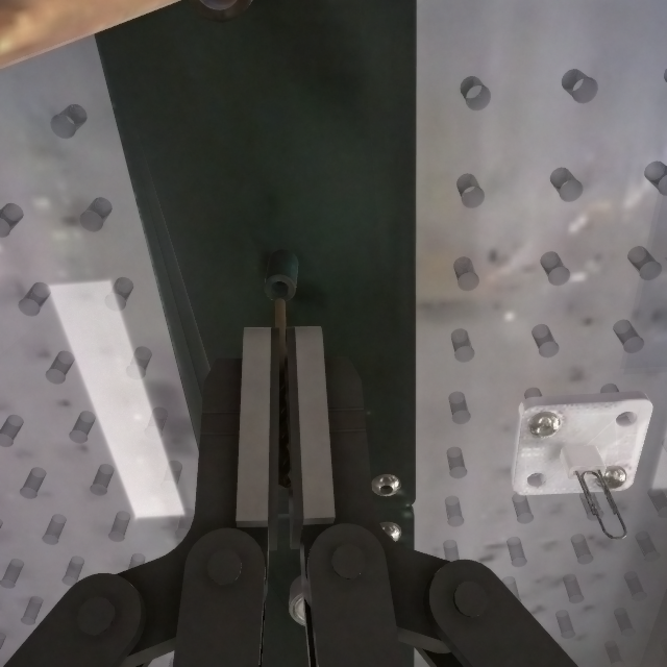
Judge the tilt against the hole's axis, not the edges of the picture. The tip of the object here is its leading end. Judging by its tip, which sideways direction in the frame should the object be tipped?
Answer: Right

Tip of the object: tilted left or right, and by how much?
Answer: Left by 4.7°

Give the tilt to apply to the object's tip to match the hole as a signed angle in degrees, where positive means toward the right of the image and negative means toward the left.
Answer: +4.7°

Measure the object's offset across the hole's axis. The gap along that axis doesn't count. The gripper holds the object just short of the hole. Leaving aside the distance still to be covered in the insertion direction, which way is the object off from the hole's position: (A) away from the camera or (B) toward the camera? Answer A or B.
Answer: A

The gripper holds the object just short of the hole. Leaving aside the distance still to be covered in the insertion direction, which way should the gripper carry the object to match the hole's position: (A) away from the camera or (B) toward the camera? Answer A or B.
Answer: B

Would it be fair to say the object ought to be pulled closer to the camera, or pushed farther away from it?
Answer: pulled
